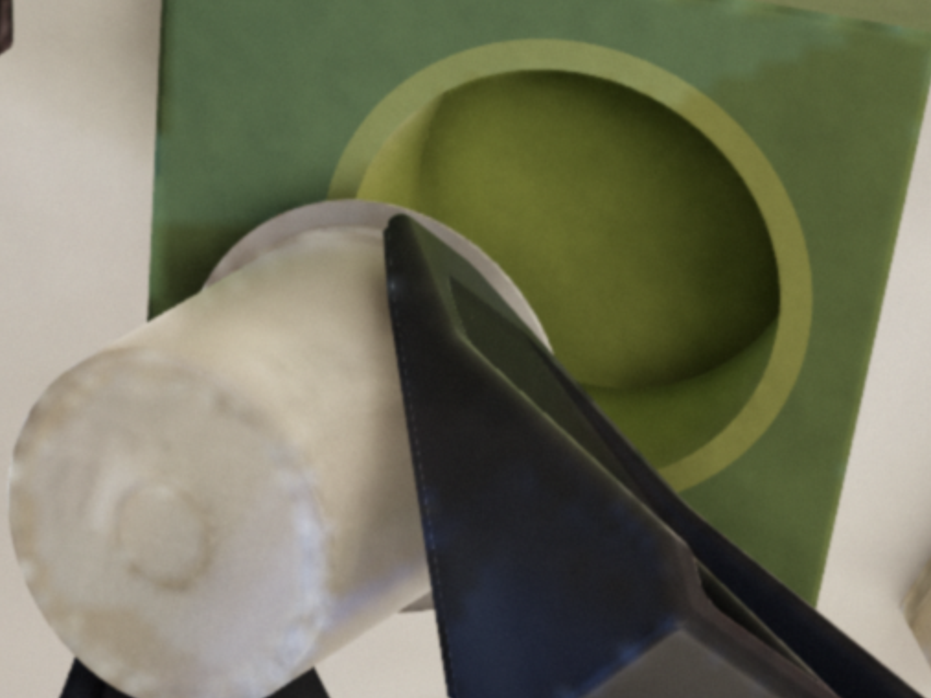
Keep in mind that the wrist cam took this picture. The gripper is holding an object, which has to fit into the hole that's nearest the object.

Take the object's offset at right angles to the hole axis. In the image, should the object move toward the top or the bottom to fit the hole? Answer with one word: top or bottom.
top

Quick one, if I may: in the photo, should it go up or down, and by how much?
Up, 15.7 mm

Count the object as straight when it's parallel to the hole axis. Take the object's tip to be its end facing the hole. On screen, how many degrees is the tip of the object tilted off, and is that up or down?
9°, down

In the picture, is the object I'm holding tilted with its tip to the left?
No

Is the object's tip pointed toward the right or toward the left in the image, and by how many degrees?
Toward the right, 6°

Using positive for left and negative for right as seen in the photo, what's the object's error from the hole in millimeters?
+20.6 mm

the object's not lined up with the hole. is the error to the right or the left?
to the left
